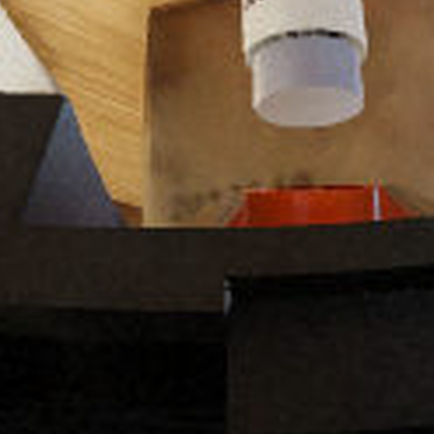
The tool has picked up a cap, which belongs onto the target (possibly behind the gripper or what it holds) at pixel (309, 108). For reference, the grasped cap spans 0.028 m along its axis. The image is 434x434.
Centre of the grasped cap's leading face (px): (313,188)
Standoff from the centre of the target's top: 17 mm
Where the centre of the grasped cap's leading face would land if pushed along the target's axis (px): (309,108)
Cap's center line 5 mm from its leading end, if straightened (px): (314,212)
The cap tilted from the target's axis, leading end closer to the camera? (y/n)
Yes
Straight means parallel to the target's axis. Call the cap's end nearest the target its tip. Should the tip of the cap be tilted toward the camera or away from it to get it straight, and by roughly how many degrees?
Away from the camera, 18.9°
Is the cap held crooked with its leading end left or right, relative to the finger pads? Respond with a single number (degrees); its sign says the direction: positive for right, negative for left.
1.2
